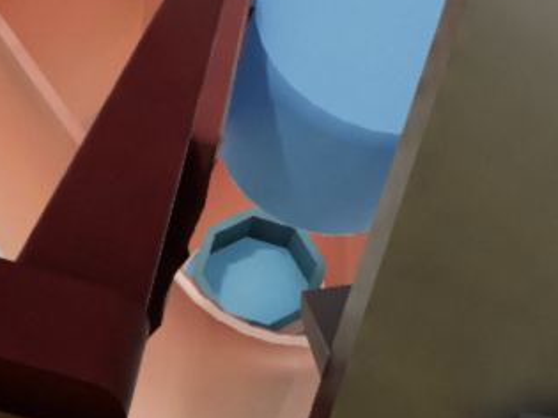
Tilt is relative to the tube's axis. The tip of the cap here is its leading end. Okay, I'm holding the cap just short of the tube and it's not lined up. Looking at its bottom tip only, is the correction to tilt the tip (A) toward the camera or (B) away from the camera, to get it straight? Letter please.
B
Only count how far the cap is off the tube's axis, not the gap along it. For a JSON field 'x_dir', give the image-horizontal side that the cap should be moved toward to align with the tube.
left
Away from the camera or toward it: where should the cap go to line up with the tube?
Away from it
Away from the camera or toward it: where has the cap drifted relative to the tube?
Toward it
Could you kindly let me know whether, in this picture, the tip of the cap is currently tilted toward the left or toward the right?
The tip is tilted toward the left.
